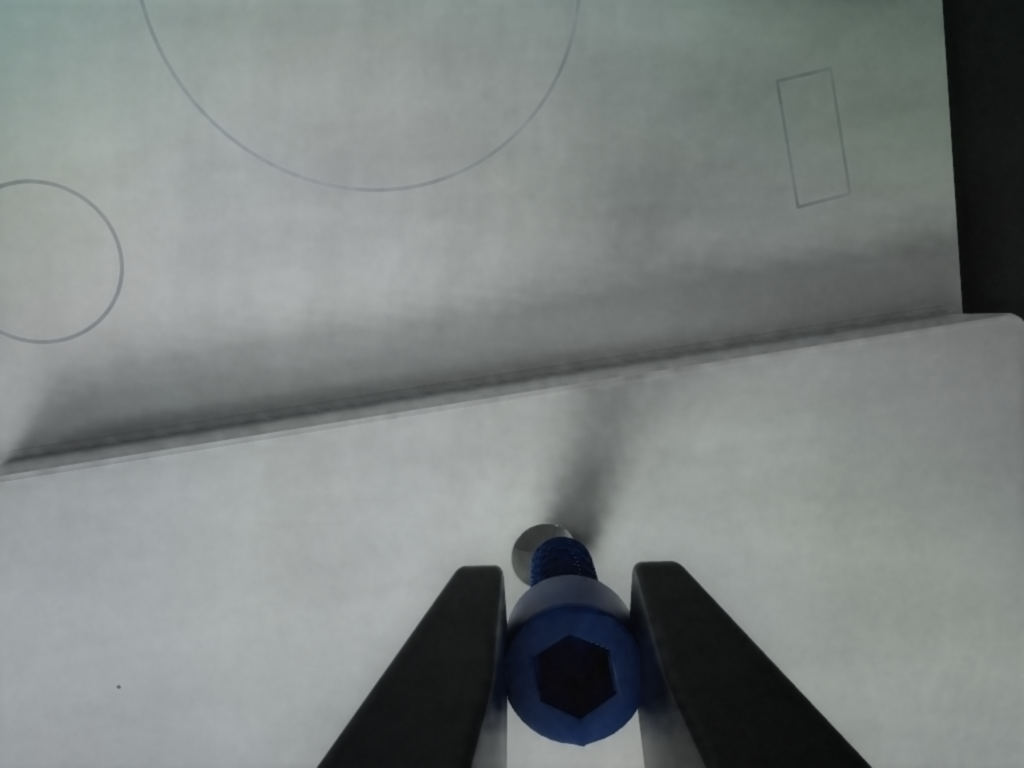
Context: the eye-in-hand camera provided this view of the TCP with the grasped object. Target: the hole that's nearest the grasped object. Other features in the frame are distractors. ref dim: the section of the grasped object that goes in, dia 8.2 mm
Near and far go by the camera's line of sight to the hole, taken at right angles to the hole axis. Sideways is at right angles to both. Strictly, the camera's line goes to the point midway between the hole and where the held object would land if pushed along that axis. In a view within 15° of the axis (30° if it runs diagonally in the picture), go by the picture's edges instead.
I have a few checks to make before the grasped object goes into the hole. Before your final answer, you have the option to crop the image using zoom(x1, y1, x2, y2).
zoom(450, 480, 680, 710)
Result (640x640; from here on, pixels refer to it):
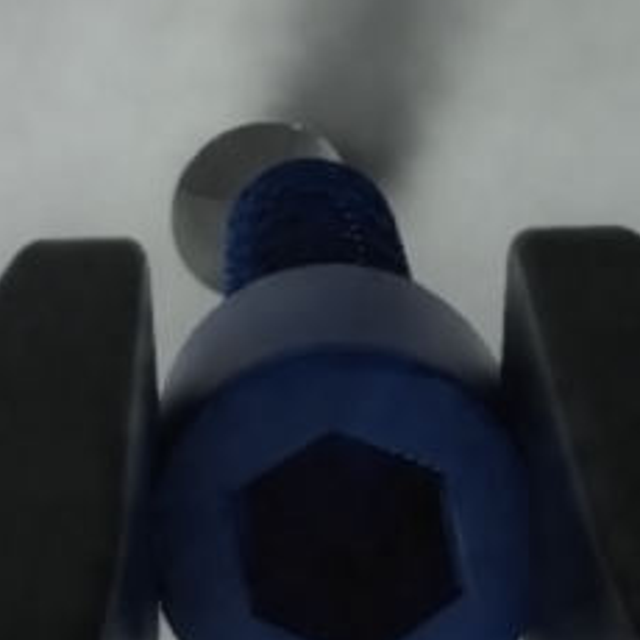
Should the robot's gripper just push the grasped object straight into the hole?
No. Tilt the grasped object's tail end 7° right and 6° to the far side, pivoting on its leading end. Shift the grasped object 1 mm left and 1 mm to the near side. Then push it straight in.
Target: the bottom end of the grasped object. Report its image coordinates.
(310, 239)
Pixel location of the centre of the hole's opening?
(264, 213)
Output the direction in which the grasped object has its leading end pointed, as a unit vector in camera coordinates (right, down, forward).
[0.04, -0.05, 1.00]
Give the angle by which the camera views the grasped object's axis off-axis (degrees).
19°
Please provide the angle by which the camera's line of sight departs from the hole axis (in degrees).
23°
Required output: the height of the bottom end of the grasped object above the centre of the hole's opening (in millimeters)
3 mm
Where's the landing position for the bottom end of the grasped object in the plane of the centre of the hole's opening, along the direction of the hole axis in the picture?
(298, 213)
